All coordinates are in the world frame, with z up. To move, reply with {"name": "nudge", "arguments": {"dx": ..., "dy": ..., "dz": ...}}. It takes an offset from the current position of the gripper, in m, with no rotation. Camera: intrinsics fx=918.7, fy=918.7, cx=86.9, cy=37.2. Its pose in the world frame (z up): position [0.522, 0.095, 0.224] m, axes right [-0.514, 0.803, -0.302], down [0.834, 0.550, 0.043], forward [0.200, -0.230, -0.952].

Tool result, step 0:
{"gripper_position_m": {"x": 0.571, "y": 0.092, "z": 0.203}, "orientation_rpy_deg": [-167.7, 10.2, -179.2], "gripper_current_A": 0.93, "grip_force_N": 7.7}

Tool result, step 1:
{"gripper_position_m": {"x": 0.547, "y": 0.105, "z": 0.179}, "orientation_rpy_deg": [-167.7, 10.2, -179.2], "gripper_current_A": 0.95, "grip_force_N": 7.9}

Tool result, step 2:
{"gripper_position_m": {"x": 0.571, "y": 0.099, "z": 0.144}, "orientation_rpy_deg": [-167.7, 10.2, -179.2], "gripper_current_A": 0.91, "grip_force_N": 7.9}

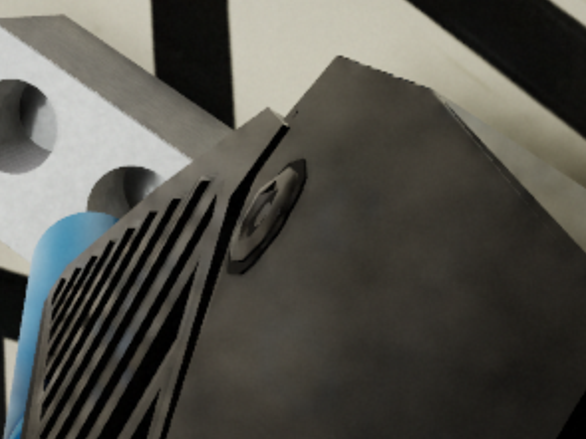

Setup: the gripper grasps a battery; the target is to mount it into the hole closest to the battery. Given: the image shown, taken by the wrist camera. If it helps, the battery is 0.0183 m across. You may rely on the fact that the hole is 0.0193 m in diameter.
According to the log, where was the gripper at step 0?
{"x": 0.571, "y": 0.092, "z": 0.203}
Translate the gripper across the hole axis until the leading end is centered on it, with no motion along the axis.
{"name": "nudge", "arguments": {"dx": 0.001, "dy": -0.002, "dz": 0.000}}
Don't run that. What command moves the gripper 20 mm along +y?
{"name": "nudge", "arguments": {"dx": 0.000, "dy": 0.020, "dz": 0.000}}
